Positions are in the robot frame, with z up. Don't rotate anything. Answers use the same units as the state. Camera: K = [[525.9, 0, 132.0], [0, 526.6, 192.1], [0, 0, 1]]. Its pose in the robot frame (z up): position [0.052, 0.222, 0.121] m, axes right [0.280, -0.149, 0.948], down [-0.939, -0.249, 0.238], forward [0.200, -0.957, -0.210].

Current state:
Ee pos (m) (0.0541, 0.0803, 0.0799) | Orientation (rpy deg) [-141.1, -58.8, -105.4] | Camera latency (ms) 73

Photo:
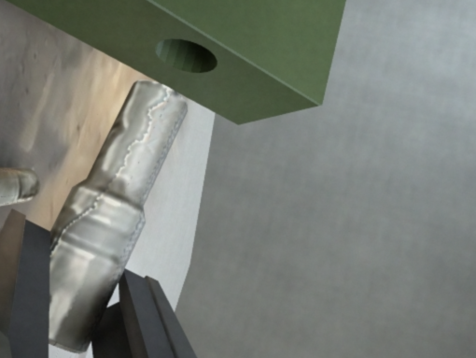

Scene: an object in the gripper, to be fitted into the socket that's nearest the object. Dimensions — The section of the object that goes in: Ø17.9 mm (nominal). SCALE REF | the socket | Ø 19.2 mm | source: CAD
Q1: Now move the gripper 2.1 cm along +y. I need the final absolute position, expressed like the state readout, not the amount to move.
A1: (0.0541, 0.1013, 0.0799)
